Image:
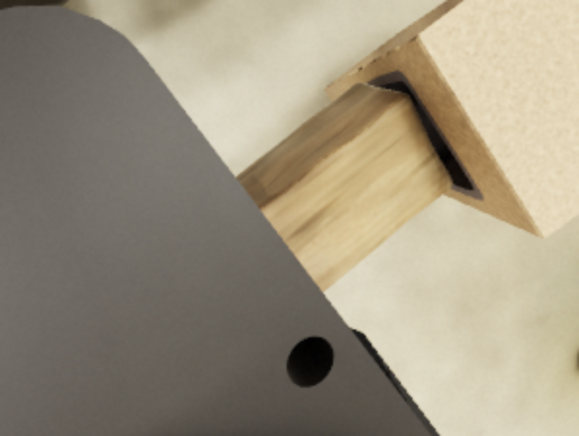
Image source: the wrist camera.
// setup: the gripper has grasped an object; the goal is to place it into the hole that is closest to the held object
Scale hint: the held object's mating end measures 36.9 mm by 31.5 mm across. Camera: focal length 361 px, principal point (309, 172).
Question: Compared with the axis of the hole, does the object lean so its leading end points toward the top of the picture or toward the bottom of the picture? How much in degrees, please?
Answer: Up, 2°
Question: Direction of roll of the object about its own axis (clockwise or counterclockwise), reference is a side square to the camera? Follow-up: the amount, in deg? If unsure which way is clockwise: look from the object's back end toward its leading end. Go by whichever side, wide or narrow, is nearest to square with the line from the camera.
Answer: Clockwise, 32°
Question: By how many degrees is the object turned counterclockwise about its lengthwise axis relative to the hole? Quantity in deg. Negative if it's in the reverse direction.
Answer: -18
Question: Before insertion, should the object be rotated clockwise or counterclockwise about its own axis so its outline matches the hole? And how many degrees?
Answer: Counterclockwise, 18°
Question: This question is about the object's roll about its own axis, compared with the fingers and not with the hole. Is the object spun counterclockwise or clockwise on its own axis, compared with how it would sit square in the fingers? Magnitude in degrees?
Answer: Clockwise, 14°
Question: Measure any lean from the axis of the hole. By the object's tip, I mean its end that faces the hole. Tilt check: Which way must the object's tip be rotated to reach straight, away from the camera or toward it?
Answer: The tip must be rotated 3° toward the camera.
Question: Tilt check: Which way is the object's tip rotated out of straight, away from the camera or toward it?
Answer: The tip is rotated 3° away from the camera.
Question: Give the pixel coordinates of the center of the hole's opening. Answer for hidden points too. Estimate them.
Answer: (417, 135)
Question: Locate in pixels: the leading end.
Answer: (406, 129)
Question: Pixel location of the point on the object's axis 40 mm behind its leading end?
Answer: (307, 208)
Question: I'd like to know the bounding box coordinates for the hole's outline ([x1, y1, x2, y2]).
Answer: [369, 79, 478, 193]
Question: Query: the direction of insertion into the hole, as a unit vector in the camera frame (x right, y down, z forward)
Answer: [0.80, -0.60, 0.00]
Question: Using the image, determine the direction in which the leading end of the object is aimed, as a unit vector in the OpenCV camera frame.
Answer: [0.78, -0.62, 0.05]
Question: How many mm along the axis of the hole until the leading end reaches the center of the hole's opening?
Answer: 2 mm
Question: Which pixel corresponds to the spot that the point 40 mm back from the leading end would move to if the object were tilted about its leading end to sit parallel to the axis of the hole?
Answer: (305, 205)
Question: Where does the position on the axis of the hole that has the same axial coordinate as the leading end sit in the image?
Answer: (412, 139)
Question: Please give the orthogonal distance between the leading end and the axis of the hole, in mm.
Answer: 4 mm
